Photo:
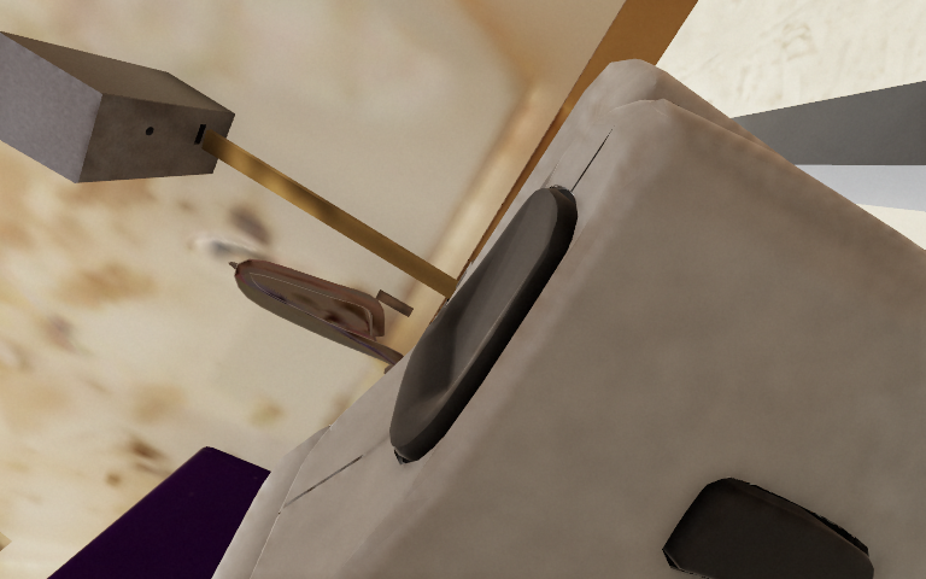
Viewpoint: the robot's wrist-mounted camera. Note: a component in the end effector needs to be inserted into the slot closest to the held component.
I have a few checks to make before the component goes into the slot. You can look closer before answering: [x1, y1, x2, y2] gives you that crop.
[160, 70, 290, 200]
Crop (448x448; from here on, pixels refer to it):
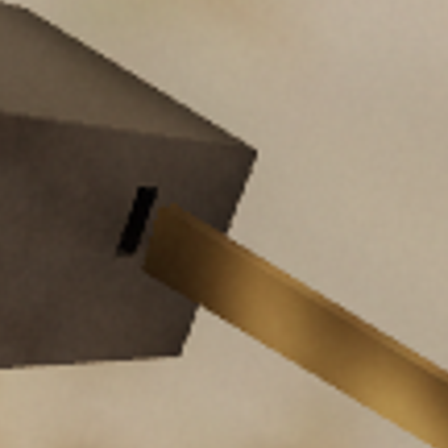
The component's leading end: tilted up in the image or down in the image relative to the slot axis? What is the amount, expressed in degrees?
0°
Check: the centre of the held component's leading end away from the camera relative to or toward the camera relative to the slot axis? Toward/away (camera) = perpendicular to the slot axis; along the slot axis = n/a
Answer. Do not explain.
Toward
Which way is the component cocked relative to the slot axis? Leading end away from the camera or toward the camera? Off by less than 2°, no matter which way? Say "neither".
neither
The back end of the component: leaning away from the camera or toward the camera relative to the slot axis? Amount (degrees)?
Toward, 1°
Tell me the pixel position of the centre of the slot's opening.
(136, 222)
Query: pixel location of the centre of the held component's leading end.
(158, 237)
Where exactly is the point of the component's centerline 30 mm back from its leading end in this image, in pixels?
(366, 364)
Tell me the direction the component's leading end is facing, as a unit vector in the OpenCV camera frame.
[-0.85, -0.52, -0.08]
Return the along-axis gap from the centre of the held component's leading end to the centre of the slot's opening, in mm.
5.1 mm
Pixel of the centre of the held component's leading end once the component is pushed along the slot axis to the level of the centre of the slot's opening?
(122, 215)
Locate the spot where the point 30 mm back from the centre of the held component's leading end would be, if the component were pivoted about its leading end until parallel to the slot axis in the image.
(368, 364)
